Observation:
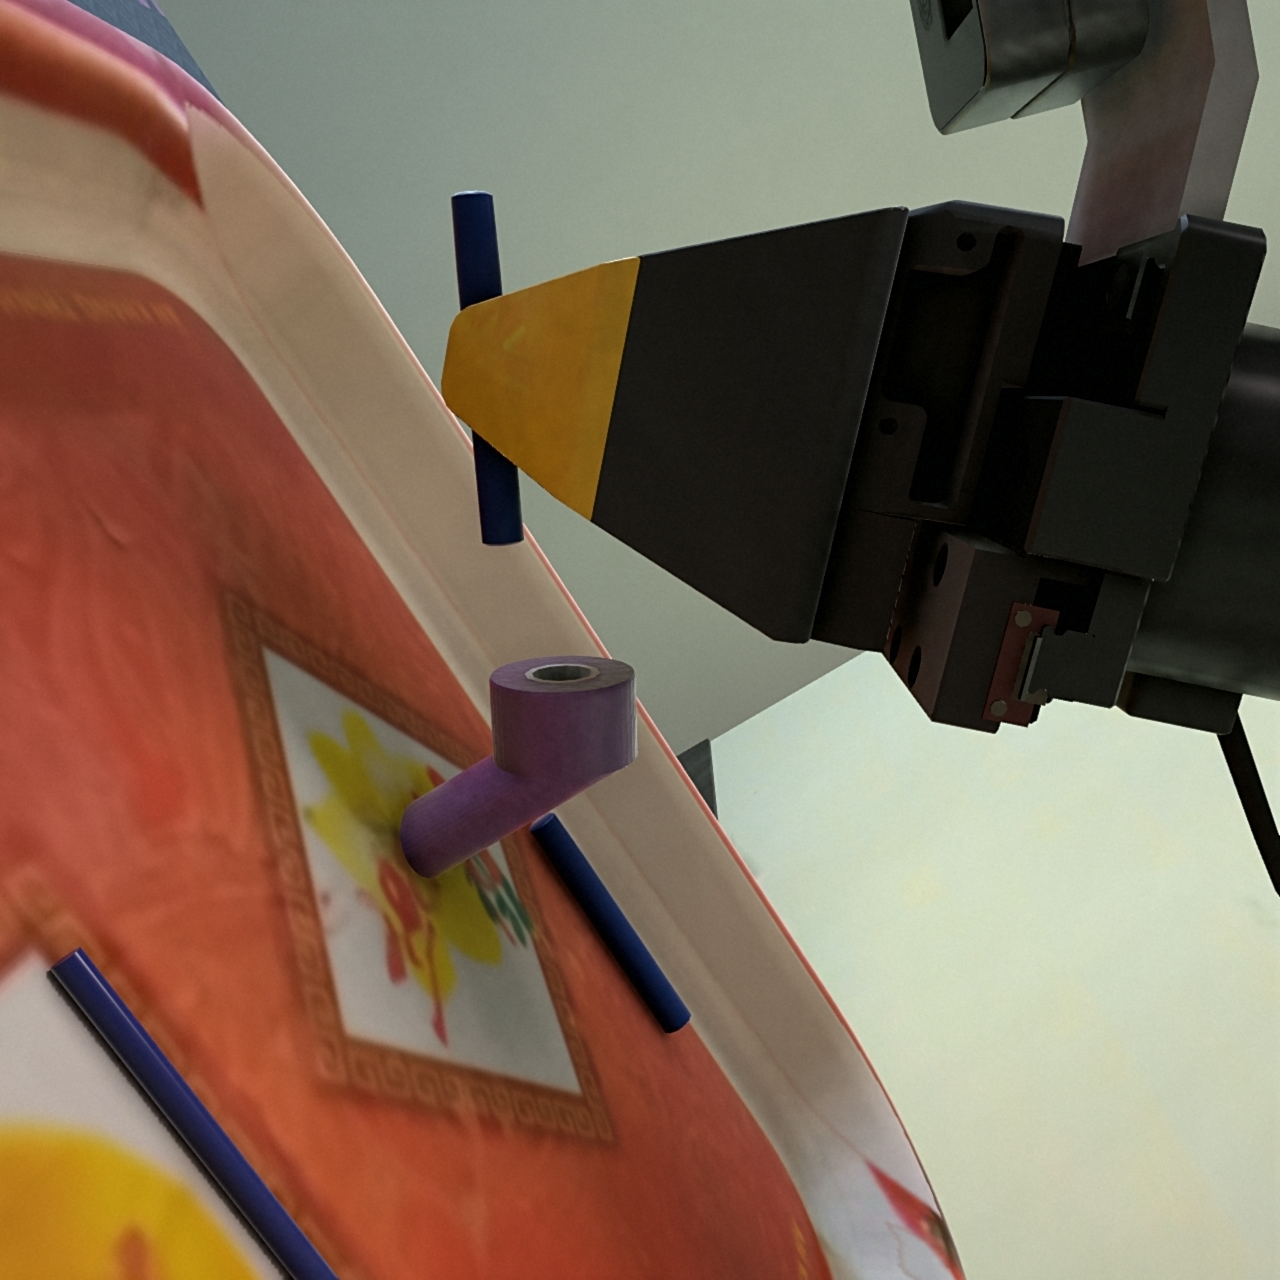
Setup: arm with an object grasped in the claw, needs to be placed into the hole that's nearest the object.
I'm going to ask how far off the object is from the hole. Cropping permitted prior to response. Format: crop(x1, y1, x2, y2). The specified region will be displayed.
crop(380, 410, 720, 750)
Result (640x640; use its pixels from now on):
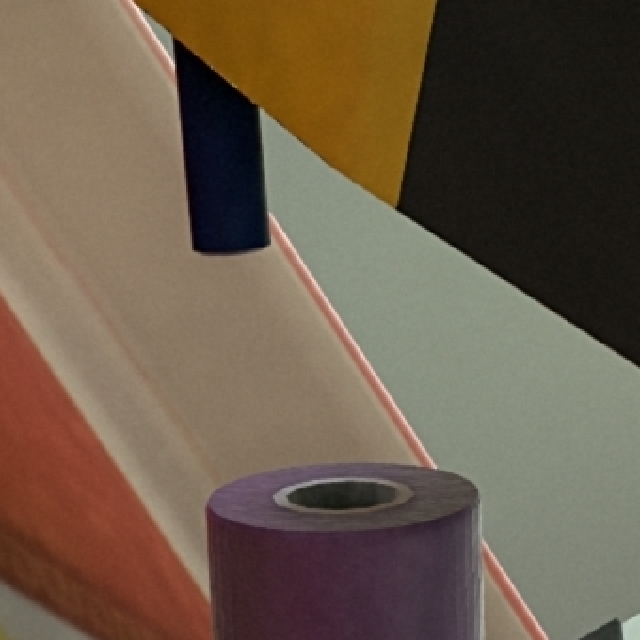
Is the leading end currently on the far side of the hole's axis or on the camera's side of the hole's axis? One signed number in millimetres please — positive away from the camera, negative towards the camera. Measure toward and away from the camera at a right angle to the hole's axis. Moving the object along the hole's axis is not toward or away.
5.9
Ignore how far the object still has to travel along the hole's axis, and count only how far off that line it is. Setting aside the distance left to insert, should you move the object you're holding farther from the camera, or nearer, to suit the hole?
Nearer
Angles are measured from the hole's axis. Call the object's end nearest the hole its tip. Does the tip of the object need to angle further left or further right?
Further left
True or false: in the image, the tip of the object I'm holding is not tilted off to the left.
True
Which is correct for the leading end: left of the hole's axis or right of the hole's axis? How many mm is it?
8.8 mm left
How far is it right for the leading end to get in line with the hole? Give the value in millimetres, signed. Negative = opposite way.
8.8
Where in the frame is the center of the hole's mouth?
(343, 495)
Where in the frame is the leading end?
(232, 252)
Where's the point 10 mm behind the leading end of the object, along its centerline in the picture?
(221, 138)
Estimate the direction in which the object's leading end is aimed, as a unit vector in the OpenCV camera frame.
[0.07, 0.98, 0.20]
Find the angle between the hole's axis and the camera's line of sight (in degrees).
75
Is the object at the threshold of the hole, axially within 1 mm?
no
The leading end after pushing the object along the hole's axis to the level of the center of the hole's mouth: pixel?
(242, 483)
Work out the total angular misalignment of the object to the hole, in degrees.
3
